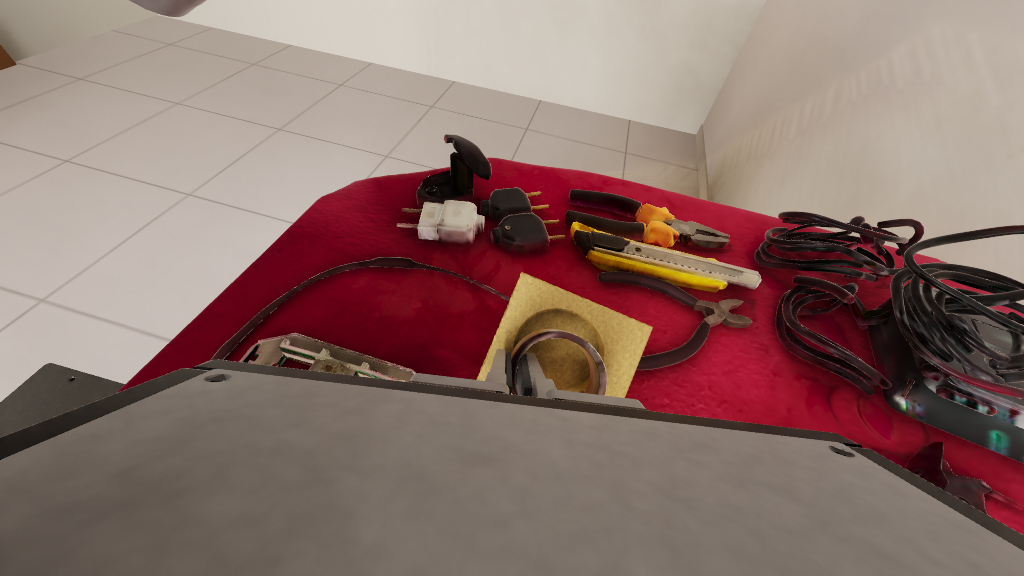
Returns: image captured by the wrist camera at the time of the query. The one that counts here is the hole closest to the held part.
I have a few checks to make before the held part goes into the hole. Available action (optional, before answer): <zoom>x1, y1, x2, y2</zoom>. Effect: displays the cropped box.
<zoom>400, 260, 640, 500</zoom>
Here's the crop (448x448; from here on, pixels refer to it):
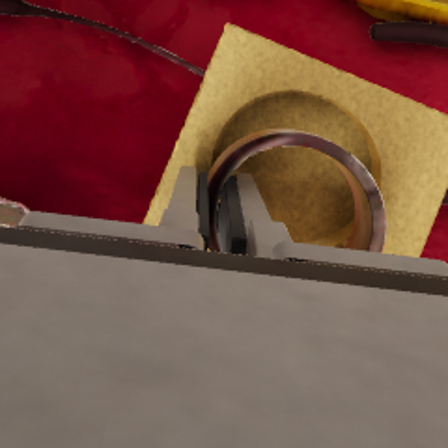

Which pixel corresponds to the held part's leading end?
(285, 208)

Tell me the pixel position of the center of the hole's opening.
(296, 171)

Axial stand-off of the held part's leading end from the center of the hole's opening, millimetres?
Can't tell exactly when looking along the axis: probably 0 to 7 mm. A look from the side would settle it.

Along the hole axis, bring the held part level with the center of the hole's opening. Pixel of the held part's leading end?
(283, 205)

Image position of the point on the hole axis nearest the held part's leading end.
(298, 173)

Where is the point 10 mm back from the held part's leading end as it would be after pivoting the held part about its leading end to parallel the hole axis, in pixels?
(290, 215)

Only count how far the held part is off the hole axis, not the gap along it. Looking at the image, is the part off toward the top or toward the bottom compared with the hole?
It's off toward the bottom of the image.

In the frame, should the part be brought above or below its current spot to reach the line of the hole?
Above

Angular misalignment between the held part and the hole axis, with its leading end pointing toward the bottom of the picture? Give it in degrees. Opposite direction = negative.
0
